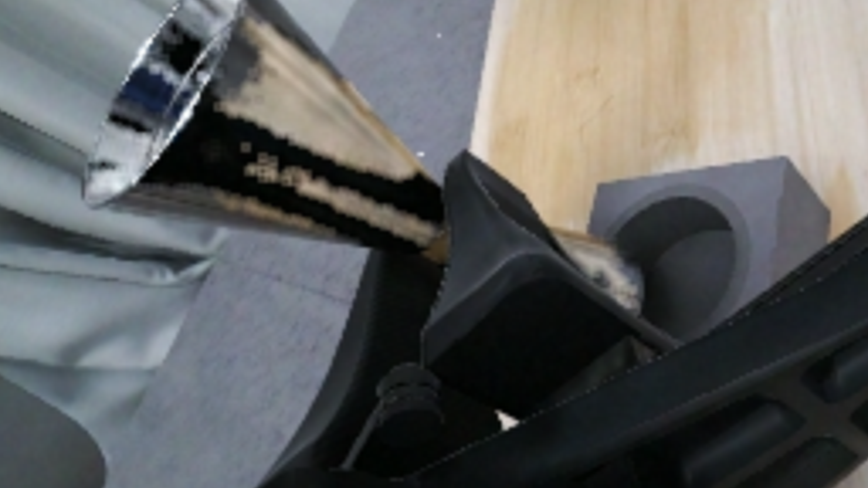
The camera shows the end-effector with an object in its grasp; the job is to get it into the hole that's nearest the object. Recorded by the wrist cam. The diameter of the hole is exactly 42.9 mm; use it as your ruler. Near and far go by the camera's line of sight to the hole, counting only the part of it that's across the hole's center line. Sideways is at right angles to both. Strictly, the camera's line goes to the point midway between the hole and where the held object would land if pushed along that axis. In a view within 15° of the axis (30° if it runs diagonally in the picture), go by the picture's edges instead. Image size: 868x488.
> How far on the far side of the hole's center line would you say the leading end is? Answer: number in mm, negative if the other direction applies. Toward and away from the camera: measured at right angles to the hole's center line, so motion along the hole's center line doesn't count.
11
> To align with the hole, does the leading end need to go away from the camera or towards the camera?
Towards
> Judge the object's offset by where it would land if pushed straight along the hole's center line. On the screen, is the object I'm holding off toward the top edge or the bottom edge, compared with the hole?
bottom
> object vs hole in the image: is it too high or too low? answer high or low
low
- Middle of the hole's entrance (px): (662, 267)
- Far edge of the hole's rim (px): (613, 237)
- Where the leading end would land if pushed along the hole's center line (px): (593, 313)
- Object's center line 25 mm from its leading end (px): (518, 272)
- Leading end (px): (579, 305)
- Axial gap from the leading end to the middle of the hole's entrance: 7 mm
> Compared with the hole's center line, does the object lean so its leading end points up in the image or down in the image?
Up
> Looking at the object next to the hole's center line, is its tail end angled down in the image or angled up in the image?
Down
